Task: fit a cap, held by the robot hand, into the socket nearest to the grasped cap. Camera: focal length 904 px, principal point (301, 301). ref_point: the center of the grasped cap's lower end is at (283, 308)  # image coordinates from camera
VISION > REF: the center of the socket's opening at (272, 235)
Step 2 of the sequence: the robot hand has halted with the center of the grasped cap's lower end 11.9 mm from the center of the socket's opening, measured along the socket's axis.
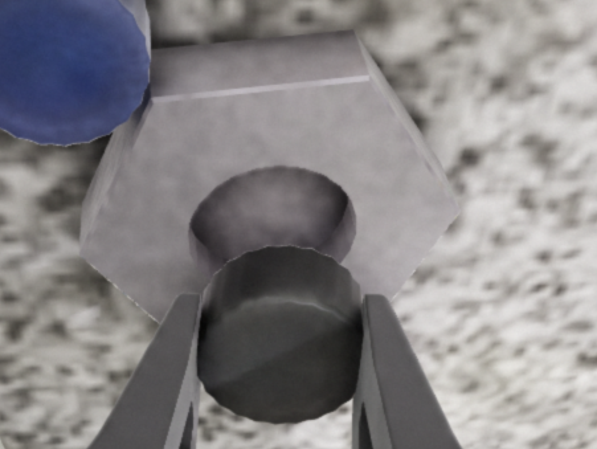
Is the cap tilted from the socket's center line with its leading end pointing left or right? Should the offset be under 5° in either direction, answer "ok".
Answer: right

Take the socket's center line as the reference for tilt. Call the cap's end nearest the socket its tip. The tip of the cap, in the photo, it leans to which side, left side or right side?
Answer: right

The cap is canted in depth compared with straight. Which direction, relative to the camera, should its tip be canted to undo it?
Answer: Toward the camera

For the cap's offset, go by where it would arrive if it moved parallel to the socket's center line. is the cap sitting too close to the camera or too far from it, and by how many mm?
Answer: too far from the camera, 4.7 mm

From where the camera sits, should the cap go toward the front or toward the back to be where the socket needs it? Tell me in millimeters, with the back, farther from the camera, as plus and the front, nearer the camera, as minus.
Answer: -4.7 mm

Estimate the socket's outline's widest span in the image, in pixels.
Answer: 171 px

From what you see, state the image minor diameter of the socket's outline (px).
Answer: 128 px

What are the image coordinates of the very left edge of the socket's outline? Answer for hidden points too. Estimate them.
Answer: (188, 249)

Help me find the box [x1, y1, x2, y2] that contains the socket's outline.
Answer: [187, 165, 356, 296]

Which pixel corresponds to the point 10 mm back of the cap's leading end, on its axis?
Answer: (281, 352)

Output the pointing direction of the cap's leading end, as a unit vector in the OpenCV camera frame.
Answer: [0.00, -0.62, 0.78]

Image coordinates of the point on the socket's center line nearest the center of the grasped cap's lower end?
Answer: (281, 286)

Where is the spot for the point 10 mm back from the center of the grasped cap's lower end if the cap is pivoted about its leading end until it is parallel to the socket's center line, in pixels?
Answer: (291, 356)

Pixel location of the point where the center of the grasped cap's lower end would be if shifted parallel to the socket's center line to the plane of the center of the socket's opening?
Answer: (274, 257)
